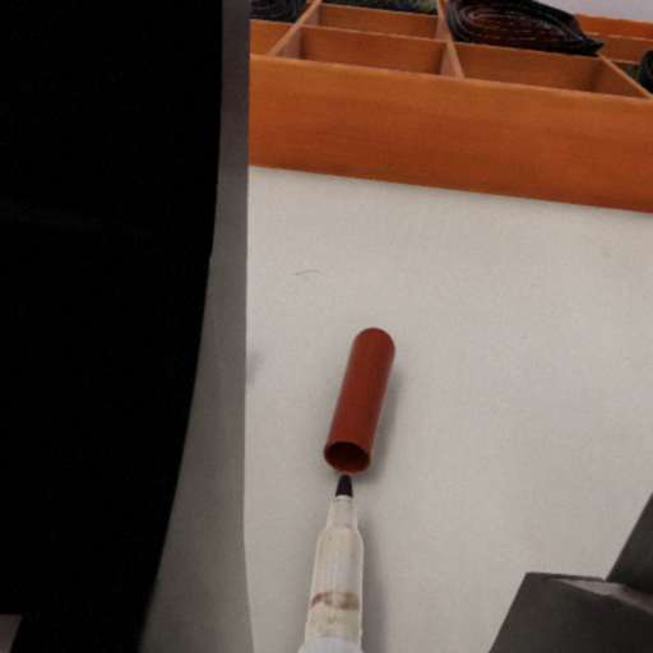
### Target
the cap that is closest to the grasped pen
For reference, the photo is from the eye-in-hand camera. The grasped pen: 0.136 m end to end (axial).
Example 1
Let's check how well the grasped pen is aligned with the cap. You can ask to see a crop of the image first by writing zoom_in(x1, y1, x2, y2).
zoom_in(150, 333, 470, 653)
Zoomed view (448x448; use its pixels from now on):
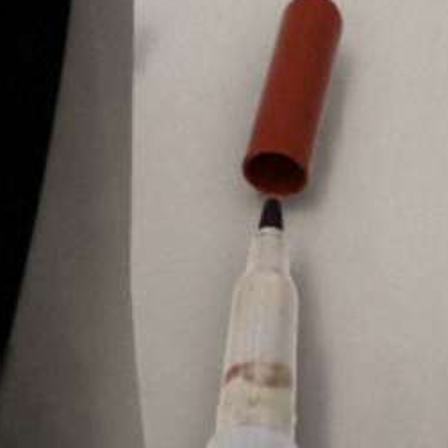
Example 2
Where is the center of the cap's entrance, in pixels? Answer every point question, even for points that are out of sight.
(274, 174)
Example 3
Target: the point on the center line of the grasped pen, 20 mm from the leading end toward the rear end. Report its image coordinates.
(263, 319)
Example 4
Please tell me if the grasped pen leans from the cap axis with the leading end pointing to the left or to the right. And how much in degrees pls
7° left
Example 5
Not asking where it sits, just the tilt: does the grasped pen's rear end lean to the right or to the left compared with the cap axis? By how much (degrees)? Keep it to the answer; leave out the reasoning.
7° right
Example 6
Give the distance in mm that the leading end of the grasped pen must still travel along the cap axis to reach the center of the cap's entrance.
12 mm
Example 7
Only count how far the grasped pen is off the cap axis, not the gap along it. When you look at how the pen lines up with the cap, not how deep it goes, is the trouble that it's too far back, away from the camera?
No
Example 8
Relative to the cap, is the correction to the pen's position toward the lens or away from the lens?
Away from the lens
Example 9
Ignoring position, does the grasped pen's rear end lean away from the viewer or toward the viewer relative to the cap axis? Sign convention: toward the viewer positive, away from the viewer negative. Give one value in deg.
+4
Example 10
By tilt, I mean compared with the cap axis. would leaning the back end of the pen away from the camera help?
yes
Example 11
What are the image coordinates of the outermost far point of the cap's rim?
(270, 193)
